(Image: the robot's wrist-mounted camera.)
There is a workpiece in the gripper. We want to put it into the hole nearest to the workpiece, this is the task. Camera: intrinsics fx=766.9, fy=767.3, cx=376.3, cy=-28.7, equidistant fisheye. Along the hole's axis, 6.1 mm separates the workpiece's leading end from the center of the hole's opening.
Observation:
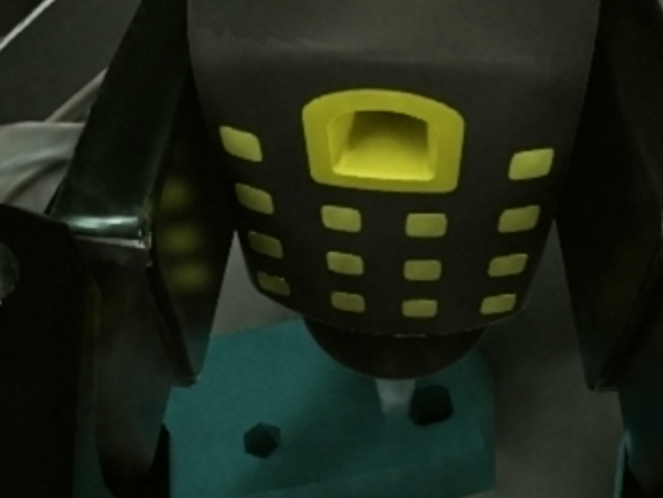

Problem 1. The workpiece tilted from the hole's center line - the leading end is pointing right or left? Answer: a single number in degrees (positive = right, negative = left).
-8
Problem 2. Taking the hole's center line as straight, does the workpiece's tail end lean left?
no
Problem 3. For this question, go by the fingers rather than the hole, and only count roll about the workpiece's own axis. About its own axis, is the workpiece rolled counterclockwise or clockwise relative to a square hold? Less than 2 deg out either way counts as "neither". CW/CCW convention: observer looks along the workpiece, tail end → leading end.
counterclockwise
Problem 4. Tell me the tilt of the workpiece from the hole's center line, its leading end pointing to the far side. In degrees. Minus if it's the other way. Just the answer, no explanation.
9
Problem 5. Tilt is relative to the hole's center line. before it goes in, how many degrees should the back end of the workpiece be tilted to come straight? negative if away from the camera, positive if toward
-9°
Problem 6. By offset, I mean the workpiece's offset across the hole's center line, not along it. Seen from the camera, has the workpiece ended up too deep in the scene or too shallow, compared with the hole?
Too shallow
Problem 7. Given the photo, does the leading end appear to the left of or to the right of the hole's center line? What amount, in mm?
left, 5.8 mm
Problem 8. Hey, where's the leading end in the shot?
(394, 411)
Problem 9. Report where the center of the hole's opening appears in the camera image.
(429, 404)
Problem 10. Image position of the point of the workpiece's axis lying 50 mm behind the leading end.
(396, 256)
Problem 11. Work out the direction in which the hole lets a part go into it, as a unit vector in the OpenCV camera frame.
[0.19, 0.84, 0.50]
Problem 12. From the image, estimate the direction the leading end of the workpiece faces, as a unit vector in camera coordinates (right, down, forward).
[0.01, 0.80, 0.60]
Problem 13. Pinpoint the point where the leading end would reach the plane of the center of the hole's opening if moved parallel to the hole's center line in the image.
(401, 426)
